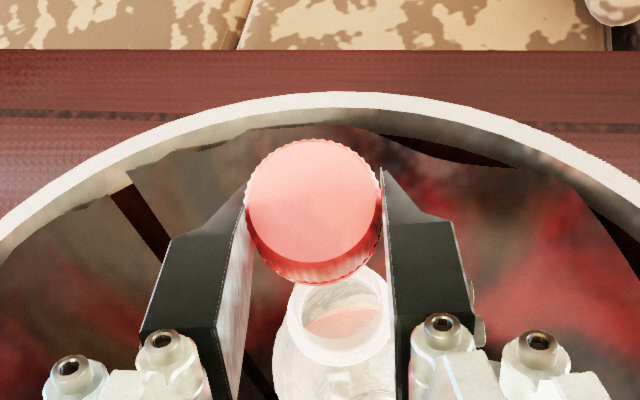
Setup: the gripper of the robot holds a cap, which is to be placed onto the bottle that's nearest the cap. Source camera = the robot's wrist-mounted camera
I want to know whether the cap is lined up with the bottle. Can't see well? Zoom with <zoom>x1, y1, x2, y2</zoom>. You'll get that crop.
<zoom>200, 90, 510, 400</zoom>
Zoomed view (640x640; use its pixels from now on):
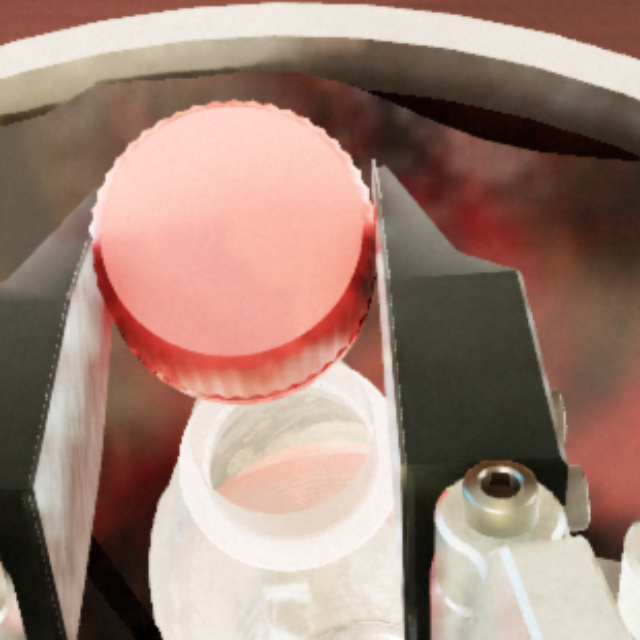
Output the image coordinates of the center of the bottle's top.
(289, 456)
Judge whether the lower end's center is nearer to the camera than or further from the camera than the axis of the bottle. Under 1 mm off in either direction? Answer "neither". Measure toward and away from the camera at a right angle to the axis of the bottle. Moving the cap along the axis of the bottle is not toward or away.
Further
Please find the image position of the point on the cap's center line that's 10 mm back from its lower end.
(235, 249)
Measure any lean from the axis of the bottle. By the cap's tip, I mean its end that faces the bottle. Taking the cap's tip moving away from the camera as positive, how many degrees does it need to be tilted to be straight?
-15°
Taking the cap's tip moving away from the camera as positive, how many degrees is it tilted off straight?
15°
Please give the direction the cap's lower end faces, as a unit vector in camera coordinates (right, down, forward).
[0.06, 0.32, 0.95]
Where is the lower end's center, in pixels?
(241, 275)
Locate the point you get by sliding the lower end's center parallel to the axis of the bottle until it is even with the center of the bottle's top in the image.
(287, 431)
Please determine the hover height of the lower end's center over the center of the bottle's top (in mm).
44.8 mm
